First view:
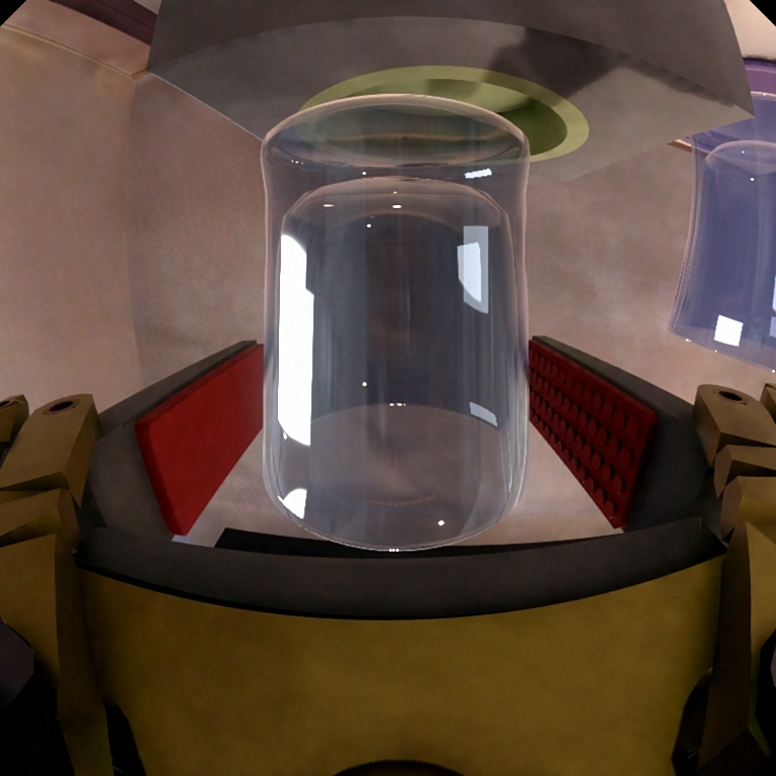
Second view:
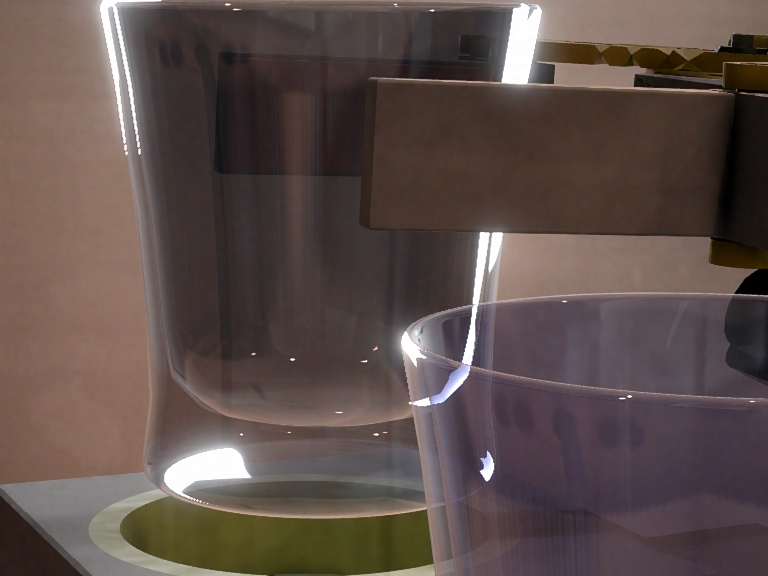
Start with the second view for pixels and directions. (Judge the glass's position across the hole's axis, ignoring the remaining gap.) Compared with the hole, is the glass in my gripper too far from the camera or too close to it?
It's too far from the camera.

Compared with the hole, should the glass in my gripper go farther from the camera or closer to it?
It should go closer to the camera.

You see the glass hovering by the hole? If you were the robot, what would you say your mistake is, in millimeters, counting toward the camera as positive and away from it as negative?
-13.3 mm

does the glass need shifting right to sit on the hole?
no

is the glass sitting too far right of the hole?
yes
